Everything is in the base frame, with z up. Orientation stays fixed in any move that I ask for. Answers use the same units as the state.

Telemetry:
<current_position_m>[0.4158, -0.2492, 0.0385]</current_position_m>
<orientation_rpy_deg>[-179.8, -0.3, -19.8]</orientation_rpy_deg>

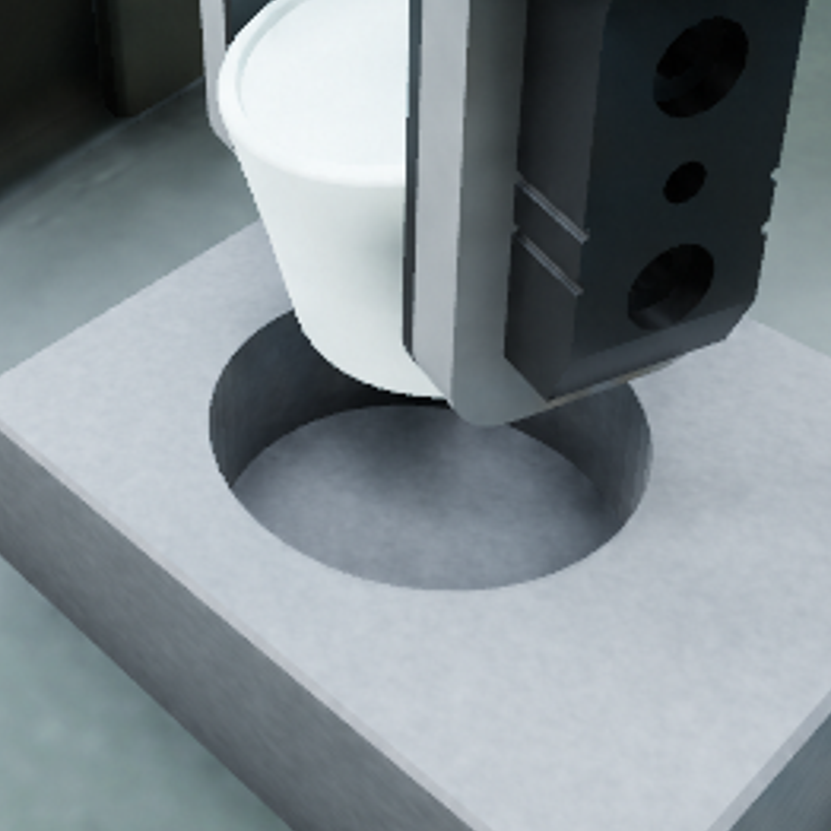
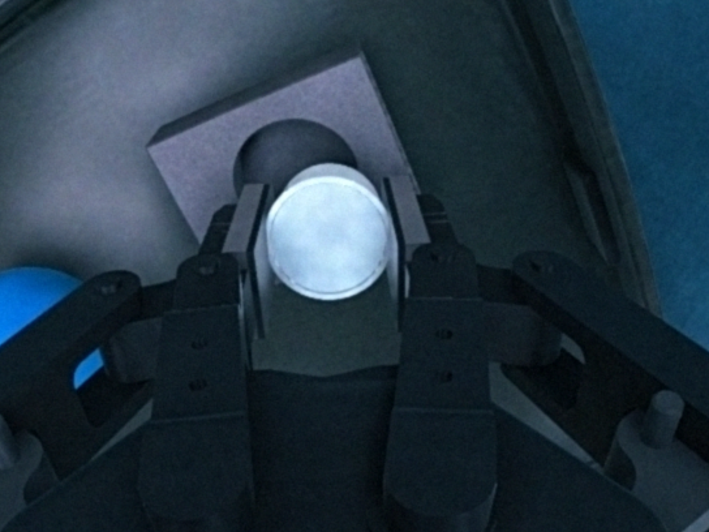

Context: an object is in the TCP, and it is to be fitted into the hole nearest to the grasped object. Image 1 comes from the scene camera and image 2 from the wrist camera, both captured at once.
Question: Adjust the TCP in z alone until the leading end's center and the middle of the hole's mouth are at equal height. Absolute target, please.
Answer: [0.4158, -0.2492, 0.0330]
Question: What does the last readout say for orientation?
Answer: [-179.8, -0.3, -19.8]
